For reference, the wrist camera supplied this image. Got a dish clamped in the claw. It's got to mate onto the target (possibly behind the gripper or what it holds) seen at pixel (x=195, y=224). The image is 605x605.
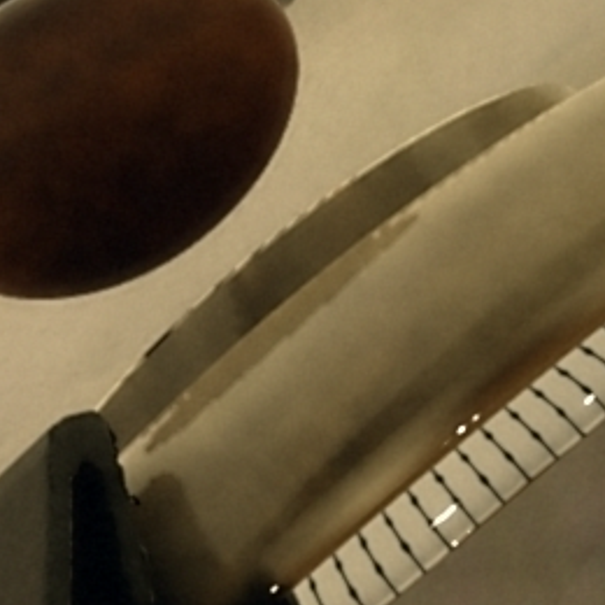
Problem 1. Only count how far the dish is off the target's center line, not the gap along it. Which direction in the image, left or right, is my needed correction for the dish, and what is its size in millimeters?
Left, 5 mm
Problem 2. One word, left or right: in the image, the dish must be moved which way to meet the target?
left
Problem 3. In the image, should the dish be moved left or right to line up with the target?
Left
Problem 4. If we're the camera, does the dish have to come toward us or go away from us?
away from us
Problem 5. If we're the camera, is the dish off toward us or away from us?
toward us
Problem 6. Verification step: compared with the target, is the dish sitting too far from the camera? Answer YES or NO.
NO
